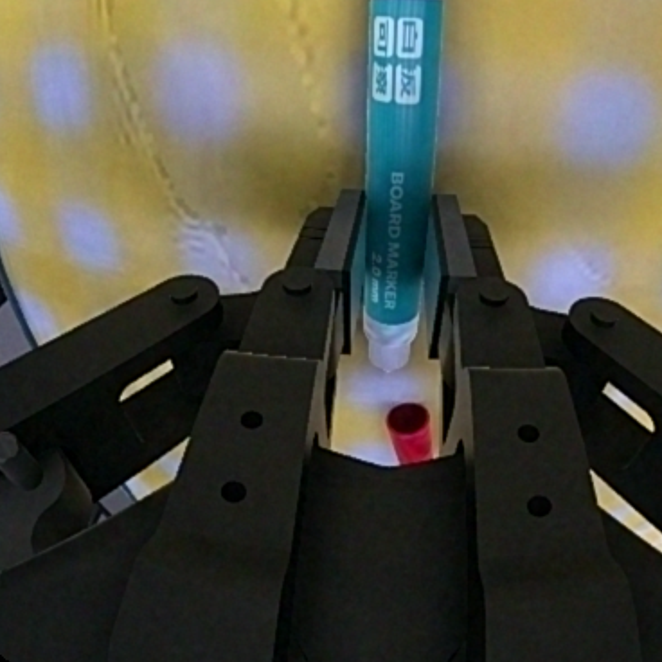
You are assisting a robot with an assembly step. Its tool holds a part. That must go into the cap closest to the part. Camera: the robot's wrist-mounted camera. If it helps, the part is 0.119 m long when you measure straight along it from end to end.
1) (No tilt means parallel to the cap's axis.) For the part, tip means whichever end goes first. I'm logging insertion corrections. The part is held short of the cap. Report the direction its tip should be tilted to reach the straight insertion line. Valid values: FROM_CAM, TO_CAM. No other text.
TO_CAM
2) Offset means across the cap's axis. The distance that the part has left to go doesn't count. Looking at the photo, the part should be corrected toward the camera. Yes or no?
No
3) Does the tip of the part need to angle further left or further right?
Further right
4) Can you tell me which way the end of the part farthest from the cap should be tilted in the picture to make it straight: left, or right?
Left
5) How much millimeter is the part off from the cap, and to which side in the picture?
2.9 mm to the left
